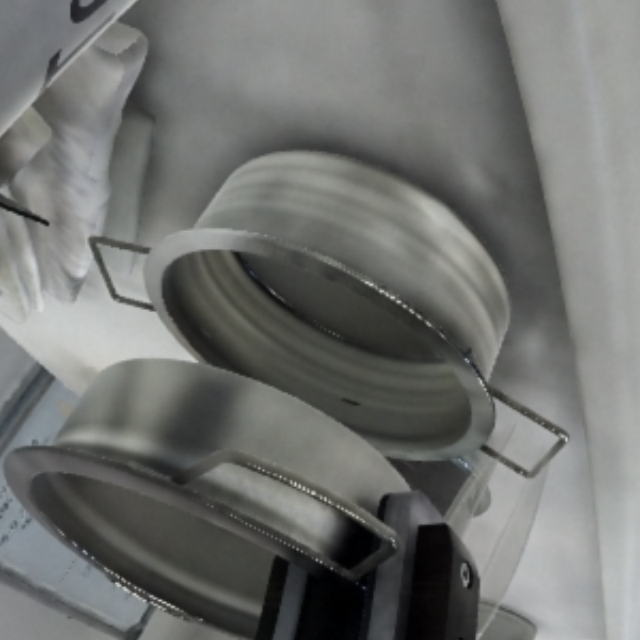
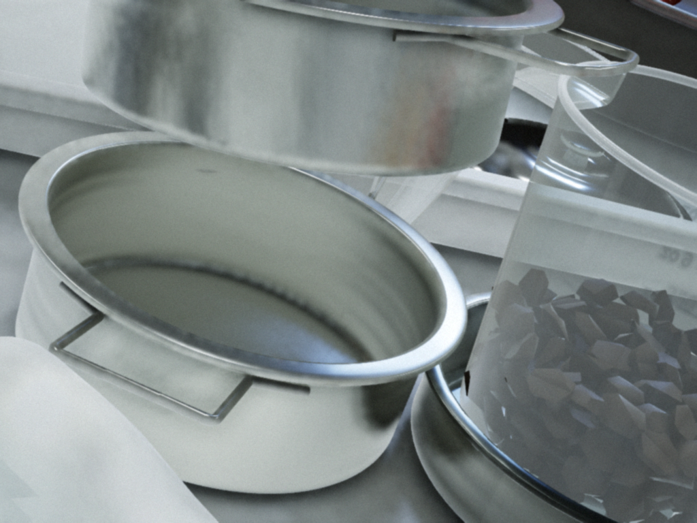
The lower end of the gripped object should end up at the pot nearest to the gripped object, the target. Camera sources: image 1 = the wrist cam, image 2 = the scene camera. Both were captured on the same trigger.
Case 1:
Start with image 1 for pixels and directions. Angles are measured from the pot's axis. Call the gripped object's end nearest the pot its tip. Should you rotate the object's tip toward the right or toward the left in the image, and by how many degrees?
Toward the right, 3°
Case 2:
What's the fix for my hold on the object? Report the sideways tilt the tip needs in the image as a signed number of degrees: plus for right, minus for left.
3°
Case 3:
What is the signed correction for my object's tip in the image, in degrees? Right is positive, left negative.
3°
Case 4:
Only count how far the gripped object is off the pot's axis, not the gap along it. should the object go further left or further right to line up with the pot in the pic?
further right
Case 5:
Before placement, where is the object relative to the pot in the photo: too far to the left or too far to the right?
It's too far to the left.
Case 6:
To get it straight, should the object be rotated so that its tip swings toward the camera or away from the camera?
Toward the camera
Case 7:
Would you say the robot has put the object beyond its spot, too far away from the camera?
No
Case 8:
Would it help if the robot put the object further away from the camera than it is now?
Yes
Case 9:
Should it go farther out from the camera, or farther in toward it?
Farther out from the camera, 0.8 mm.
